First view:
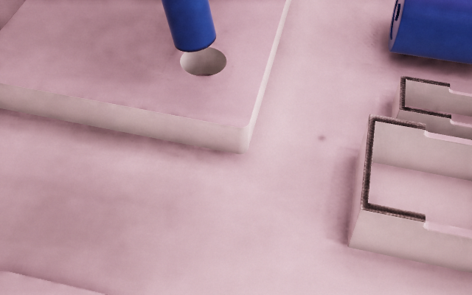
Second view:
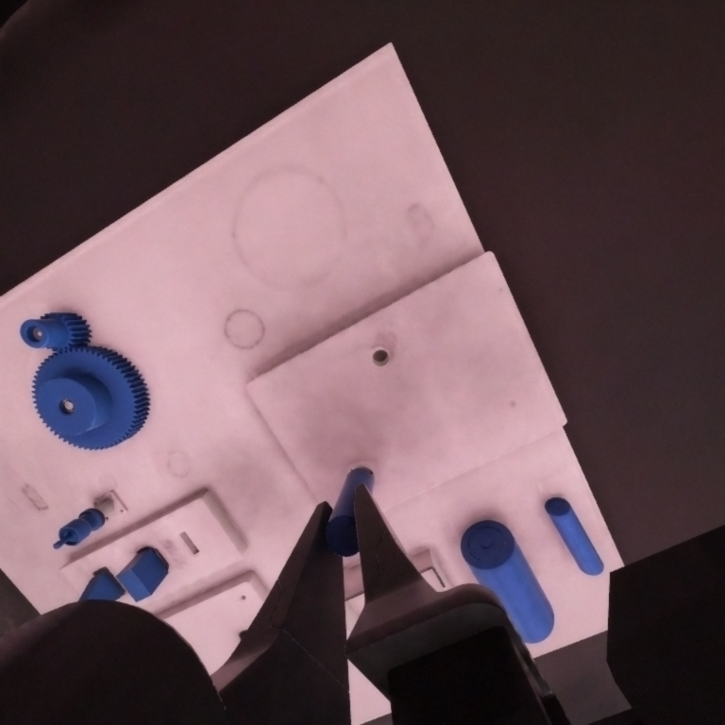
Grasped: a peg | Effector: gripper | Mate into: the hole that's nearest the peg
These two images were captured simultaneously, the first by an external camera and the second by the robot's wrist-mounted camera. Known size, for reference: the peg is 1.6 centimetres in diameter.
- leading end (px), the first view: [195, 40]
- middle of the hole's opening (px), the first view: [203, 60]
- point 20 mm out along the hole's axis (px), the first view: [202, 16]
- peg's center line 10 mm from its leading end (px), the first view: [189, 16]
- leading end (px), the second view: [359, 482]
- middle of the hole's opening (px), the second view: [360, 479]
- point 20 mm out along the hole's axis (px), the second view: [359, 502]
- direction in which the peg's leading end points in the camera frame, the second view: [0.11, 0.00, 0.99]
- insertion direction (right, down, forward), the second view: [0.02, -0.18, 0.98]
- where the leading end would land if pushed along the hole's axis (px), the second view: [360, 474]
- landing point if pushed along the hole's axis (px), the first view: [195, 56]

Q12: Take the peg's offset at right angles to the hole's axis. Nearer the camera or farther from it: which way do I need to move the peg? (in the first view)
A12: Nearer the camera.

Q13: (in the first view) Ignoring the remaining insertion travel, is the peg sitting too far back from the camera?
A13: Yes.

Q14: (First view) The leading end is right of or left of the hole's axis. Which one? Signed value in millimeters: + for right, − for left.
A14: -3

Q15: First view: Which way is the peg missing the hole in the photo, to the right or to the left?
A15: It's missing it to the left.

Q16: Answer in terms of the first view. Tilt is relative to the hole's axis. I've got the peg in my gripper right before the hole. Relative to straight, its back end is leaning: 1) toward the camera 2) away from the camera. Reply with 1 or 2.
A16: 2
